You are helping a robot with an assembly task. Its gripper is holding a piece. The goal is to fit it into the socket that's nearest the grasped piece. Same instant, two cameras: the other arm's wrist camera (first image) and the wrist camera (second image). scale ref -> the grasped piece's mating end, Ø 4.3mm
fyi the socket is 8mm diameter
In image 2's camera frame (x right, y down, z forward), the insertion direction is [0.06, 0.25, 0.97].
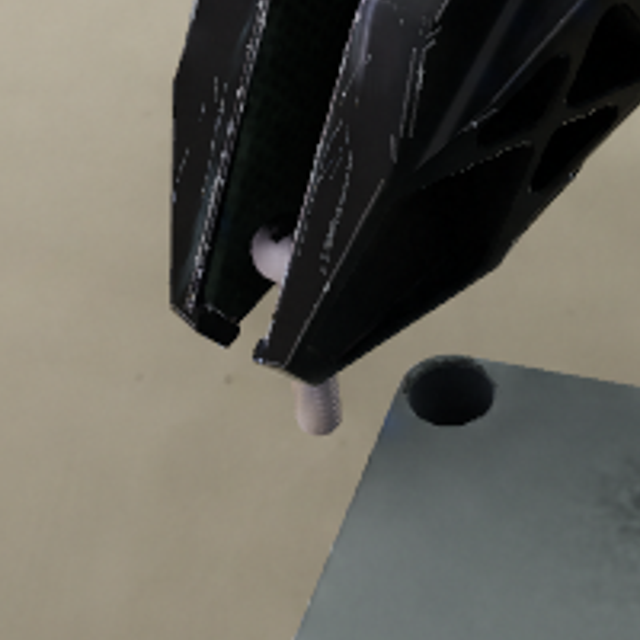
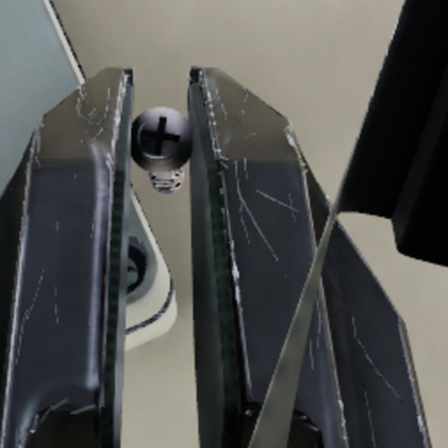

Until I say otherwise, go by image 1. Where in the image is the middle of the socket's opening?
[451, 392]
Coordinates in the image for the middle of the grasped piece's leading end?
[320, 423]
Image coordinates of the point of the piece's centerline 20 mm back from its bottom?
[297, 263]
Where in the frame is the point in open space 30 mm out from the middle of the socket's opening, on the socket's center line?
[433, 144]
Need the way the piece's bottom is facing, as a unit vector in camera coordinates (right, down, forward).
[0.04, 0.65, 0.76]
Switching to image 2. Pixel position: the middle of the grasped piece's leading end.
[167, 179]
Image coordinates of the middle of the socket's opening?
[114, 264]
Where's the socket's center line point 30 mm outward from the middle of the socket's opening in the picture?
[86, 225]
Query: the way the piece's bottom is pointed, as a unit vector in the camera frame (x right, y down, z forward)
[0.05, 0.24, 0.97]
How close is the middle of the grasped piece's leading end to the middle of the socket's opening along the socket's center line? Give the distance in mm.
0.5 mm
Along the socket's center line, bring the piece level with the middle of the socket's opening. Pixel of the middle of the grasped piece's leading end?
[167, 179]
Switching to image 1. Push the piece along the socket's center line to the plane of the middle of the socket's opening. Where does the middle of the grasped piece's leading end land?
[320, 427]
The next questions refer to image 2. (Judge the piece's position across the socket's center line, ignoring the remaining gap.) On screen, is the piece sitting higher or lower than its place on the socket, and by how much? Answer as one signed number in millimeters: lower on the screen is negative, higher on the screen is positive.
+10.7 mm
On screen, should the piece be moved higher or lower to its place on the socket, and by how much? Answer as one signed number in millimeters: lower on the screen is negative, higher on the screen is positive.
-10.7 mm
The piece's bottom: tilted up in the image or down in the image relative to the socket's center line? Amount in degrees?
Up, 1°
